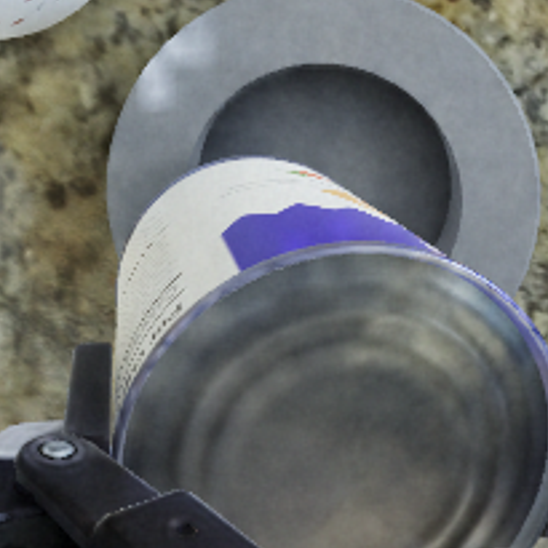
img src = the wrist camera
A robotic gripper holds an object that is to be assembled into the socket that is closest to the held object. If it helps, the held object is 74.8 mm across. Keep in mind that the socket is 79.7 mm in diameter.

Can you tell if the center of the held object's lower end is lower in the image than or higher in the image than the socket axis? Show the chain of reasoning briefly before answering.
Leading end at (253, 291), socket at (322, 203)
Gap along the axis ≈ 18.2 mm
Pushed straight in, it lands at (259, 272)
Its miss has a component of 73.3 px toward the bottom of the picture
Scale that way ≈ 3.35 px/mm
Offset = 73.3 / 3.35 = 21.9 mm
=> lower
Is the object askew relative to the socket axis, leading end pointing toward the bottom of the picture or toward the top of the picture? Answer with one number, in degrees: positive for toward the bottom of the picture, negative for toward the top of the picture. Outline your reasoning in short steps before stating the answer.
Leading end at (253, 291)
50 mm back along its center line: (284, 351)
If it were straight, that would be at (231, 361)
The difference has a component of 11.3 px toward the top of the picture
At about 4.21 px/mm, that's 11.3 / 4.21 = 2.7 mm
Its tail end leans asin(2.7 / 50) = 3° that way, so its leading end points toward the bottom of the picture
=> +3
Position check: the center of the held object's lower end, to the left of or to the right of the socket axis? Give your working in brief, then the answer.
Leading end at (253, 291), socket at (322, 203)
Gap along the axis ≈ 18.2 mm
Pushed straight in, it lands at (259, 272)
Its miss has a component of 60.4 px to the left
Scale that way ≈ 3.47 px/mm
Offset = 60.4 / 3.47 = 17.4 mm
=> left
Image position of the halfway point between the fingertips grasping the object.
(300, 366)
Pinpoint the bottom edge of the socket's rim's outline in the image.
(314, 334)
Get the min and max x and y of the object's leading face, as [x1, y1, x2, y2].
[115, 155, 384, 417]
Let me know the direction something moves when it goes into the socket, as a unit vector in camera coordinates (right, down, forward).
[0.19, -0.43, 0.88]
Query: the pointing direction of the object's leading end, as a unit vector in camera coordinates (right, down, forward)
[-0.04, -0.39, 0.92]
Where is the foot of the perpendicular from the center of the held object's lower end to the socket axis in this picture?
(321, 217)
